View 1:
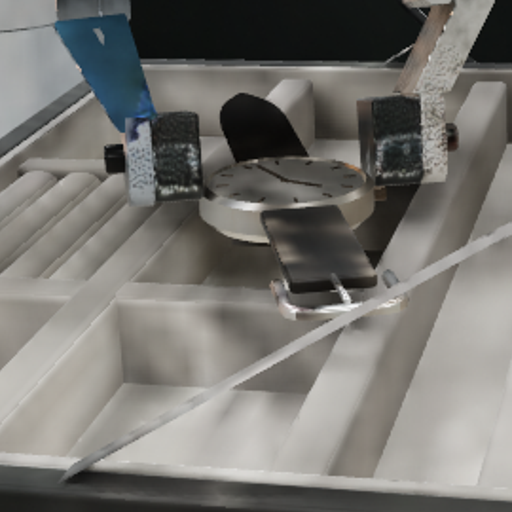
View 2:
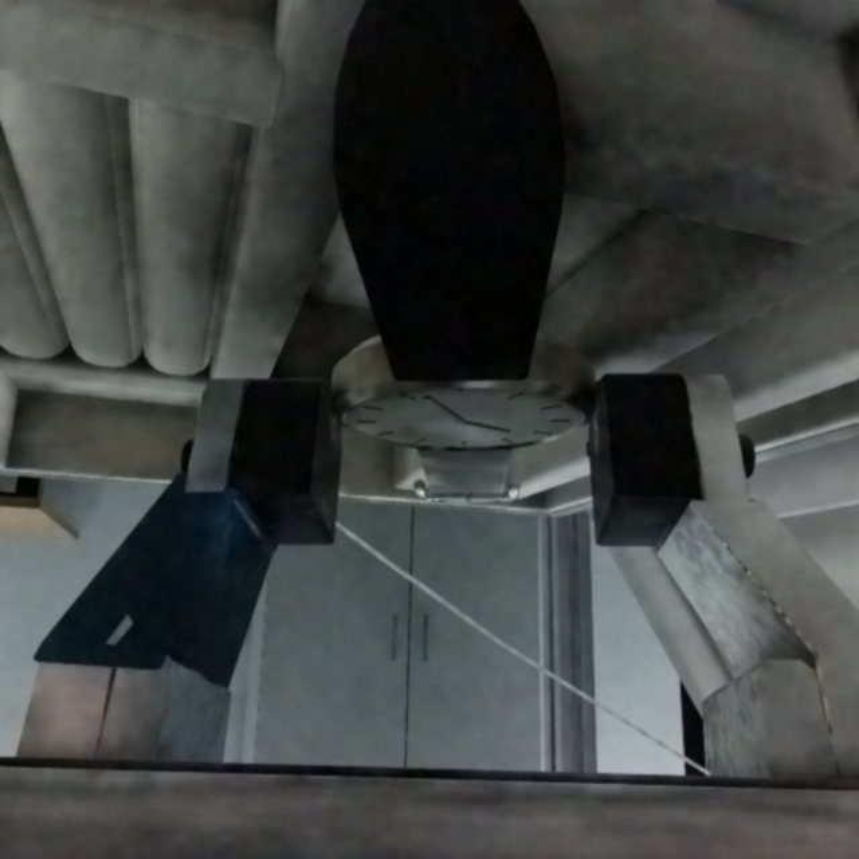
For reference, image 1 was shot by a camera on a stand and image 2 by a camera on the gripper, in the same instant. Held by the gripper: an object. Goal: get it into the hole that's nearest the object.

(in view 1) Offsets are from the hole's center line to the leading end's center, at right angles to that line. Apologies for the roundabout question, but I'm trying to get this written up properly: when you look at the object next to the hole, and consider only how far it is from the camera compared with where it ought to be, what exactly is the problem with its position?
It's too close to the camera
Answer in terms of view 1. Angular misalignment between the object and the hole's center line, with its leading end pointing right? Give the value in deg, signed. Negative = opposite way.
-1
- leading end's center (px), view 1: [287, 217]
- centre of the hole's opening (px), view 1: [287, 225]
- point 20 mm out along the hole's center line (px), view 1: [283, 130]
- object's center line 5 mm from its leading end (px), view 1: [286, 193]
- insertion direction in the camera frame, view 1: [0.04, 0.95, 0.31]
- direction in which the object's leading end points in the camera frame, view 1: [0.03, 0.95, 0.31]
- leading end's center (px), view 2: [462, 366]
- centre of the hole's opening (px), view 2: [466, 336]
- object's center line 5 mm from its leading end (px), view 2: [462, 402]
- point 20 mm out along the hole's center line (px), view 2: [464, 486]
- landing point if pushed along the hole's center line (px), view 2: [463, 346]
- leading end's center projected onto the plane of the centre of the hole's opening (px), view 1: [287, 231]
